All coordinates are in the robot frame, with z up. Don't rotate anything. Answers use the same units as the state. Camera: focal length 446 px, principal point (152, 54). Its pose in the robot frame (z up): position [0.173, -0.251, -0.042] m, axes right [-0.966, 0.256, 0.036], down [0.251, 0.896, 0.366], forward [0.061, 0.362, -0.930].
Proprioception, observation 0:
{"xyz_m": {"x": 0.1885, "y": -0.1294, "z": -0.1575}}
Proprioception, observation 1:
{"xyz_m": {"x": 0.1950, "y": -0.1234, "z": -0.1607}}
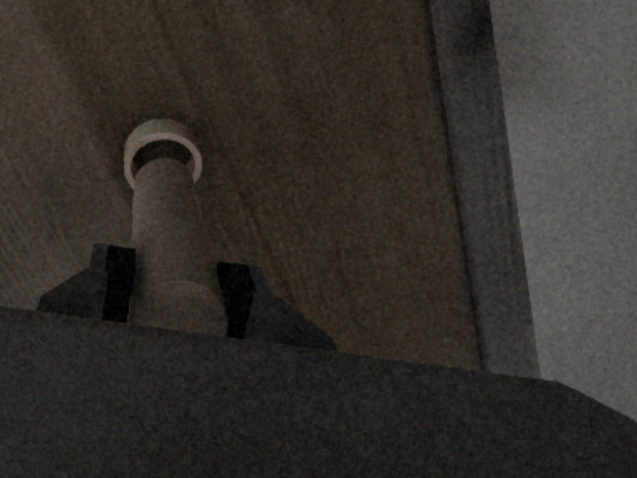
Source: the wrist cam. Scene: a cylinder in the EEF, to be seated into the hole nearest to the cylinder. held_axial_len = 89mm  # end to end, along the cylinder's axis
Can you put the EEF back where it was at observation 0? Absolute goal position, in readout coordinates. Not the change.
{"x": 0.1885, "y": -0.1294, "z": -0.1575}
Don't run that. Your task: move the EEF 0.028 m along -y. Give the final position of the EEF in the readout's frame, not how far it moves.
{"x": 0.1950, "y": -0.1514, "z": -0.1607}
